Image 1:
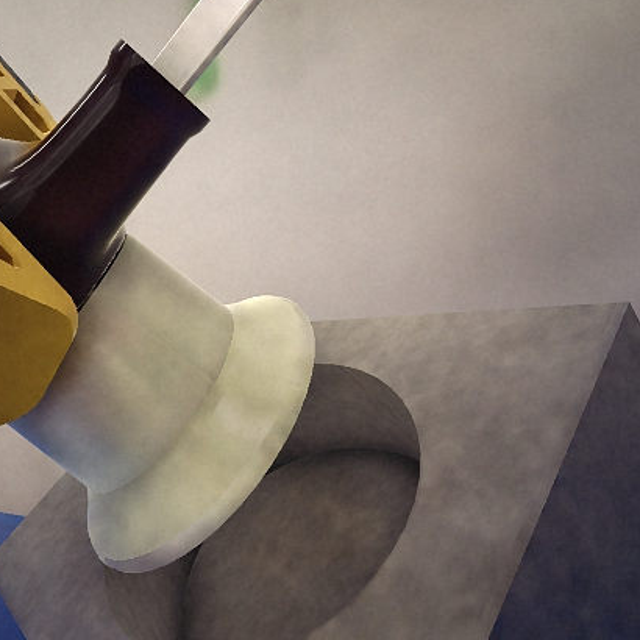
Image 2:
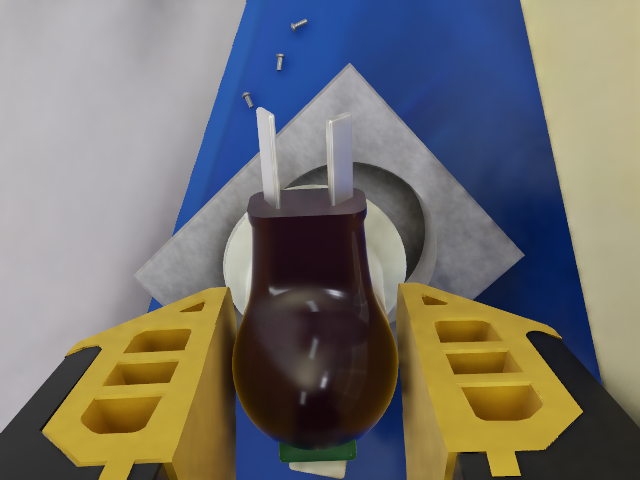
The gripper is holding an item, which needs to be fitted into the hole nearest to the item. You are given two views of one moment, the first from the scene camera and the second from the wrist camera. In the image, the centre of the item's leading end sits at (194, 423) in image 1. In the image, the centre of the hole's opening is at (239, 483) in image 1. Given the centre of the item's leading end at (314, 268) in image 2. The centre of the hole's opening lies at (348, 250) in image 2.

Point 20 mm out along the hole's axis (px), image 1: (156, 384)
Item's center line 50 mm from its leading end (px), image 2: (315, 390)
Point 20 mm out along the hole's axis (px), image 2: (351, 271)
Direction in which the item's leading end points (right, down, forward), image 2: [-0.01, -0.44, 0.90]
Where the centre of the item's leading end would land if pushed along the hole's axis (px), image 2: (315, 261)
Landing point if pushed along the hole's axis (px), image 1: (217, 451)
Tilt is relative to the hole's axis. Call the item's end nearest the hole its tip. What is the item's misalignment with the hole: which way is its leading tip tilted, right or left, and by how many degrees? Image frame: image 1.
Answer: Right, 12 degrees
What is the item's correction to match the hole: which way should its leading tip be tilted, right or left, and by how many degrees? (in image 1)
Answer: Left, 12 degrees
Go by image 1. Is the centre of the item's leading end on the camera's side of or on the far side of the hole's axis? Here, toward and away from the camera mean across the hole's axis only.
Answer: Far side
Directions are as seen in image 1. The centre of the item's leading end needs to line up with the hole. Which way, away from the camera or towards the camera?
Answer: Towards
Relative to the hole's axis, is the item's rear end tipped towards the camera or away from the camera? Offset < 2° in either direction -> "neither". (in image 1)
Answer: Away
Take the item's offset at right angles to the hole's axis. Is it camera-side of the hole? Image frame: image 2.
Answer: No.
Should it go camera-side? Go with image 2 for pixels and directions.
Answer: Yes.
